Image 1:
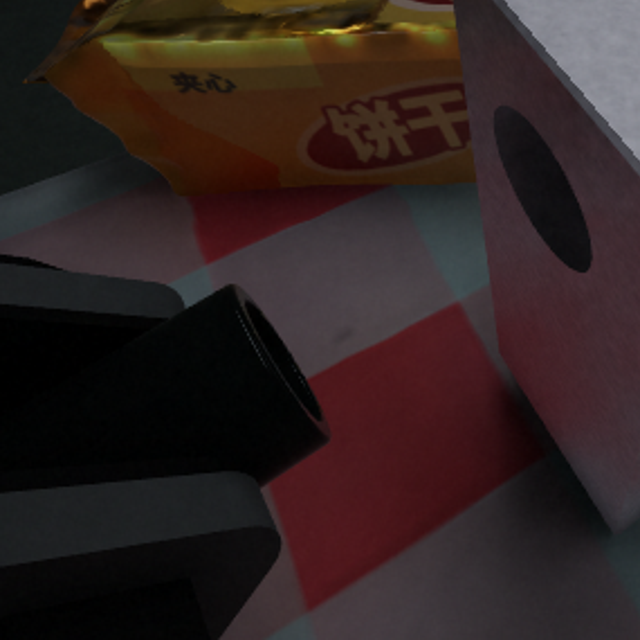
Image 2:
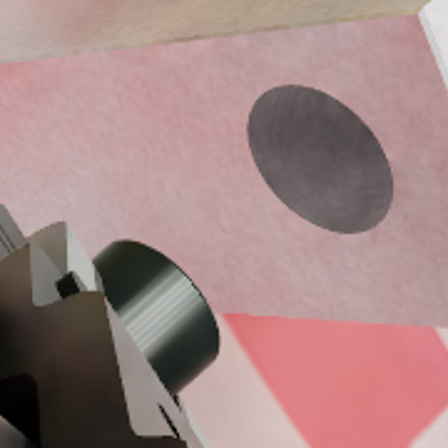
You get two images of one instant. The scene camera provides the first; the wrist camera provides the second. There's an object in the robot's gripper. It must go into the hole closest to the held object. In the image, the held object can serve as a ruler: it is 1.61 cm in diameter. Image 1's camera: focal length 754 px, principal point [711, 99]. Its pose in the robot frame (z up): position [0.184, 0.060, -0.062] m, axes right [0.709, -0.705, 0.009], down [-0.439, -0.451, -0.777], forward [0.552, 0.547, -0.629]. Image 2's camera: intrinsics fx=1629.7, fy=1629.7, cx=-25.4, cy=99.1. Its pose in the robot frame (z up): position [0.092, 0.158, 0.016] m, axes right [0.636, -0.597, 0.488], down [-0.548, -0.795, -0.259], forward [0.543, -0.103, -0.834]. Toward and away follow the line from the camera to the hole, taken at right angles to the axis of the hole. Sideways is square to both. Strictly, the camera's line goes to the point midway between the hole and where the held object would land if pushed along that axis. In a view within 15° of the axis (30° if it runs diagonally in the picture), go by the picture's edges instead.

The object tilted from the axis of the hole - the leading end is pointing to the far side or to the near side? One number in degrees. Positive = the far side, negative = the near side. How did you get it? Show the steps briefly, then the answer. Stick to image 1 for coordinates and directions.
If it were straight, the object would be seen about 93° from end-on
It's seen about 95° from end-on
Its tail end leans 95 - 93 = 2° to the far side, so its leading end points to the near side
Final answer: -2
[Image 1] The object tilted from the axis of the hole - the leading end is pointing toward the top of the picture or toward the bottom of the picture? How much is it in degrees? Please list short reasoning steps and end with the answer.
Leading end at [284, 360]
10 mm back along its center line: [158, 439]
If it were straight, that would be at [153, 432]
The difference has a component of 8.4 px toward the bottom of the picture
At about 12.5 px/mm, that's 8.4 / 12.5 = 0.7 mm
Its tail end leans asin(0.7 / 10) = 4° that way, so its leading end points toward the top of the picture
Final answer: 4 degrees up
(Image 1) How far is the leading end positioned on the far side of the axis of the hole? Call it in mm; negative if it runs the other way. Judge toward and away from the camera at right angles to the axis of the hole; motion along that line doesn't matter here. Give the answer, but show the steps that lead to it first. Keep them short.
Image 1: leading end at [284, 360], hole at [540, 190]
Image 2: leading end at [161, 302], hole at [318, 160]
Let g be the gap along the axis, d the offset away from image 1's camera, and s the offset downward in image 1
s ≈ 2.7 mm
In image 1 it looks 25.6 mm out along the axis: 0.96 g + 0.27 d = 25.6
In image 2 it looks 0.2 mm across the axis (down is positive): -0.84 d + 0.54 s = 0.2
Solving: g = 26.2 mm, d = 1.5 mm
Final answer: +1.5
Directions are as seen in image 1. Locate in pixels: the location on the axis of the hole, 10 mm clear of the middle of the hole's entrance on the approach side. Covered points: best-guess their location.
[448, 238]
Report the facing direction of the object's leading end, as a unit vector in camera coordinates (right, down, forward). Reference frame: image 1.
[0.75, -0.47, 0.47]
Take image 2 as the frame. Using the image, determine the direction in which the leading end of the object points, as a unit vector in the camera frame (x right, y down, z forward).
[0.70, -0.52, 0.48]
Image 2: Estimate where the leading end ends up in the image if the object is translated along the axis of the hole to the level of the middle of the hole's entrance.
[305, 173]
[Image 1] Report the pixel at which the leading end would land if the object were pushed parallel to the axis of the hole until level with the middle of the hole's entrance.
[548, 215]
